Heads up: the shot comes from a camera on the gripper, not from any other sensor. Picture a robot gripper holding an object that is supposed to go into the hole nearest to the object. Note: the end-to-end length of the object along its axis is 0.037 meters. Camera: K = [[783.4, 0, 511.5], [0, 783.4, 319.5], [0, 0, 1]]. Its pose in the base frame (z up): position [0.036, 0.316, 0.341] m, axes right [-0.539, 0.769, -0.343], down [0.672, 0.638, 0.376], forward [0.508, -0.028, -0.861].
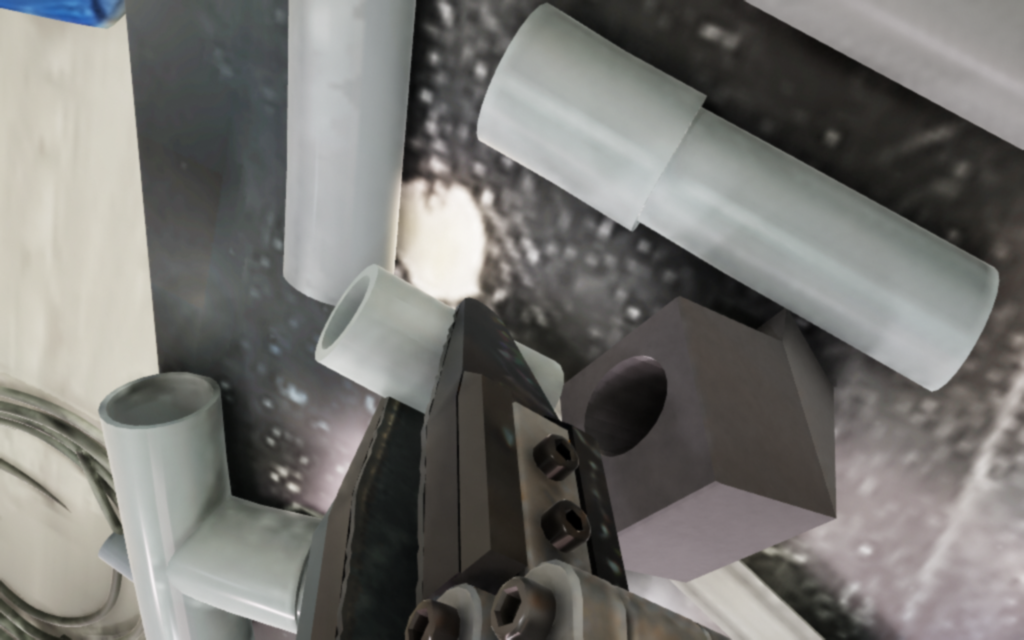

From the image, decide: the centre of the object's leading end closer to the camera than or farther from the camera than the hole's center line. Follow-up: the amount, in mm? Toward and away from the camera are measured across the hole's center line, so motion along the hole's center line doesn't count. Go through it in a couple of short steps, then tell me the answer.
Leading end at (524,404), hole at (623,405)
Gap along the axis ≈ 19.3 mm
Pushed straight in, it lands at (607,430)
Its miss has a component of 8.1 px farther from the camera
Scale that way ≈ 3.23 px/mm
Offset = 8.1 / 3.23 = 2.5 mm
Final answer: 2.5 mm farther
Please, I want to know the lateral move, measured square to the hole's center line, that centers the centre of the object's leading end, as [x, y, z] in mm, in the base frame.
[-5.8, -0.9, -1.3]
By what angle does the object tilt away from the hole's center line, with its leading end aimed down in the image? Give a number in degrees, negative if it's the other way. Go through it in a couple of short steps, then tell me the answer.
Leading end at (524,404)
30 mm back along its center line: (382,329)
If it were straight, that would be at (372,356)
The difference has a component of 28.0 px up in the image
At about 6.18 px/mm, that's 28.0 / 6.18 = 4.5 mm
Its rear end leans asin(4.5 / 30) = 9° that way, so its leading end points down in the image
Final answer: 9
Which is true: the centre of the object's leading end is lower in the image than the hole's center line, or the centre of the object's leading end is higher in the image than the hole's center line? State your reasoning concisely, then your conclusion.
Leading end at (524,404), hole at (623,405)
Gap along the axis ≈ 19.3 mm
Pushed straight in, it lands at (607,430)
Its miss has a component of 29.1 px down in the image
Scale that way ≈ 5.28 px/mm
Offset = 29.1 / 5.28 = 5.5 mm
Final answer: lower
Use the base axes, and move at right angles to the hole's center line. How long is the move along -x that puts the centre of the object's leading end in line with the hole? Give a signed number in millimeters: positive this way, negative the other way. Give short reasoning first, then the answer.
Move down in the image ≈ -5.5 mm, along [0.76, 0.37, 0.53]
Move farther from the camera ≈ -2.5 mm, along [0.64, -0.44, -0.63]
x: -5.5 × 0.76 + -2.5 × 0.64 = -5.8 mm
Final answer: 5.8
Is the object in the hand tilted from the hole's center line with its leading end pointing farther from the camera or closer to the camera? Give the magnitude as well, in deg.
1 degree closer
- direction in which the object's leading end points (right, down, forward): [0.78, 0.45, 0.44]
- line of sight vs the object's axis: 60 degrees
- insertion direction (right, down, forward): [0.83, 0.31, 0.47]
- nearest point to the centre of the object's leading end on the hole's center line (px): (540,377)
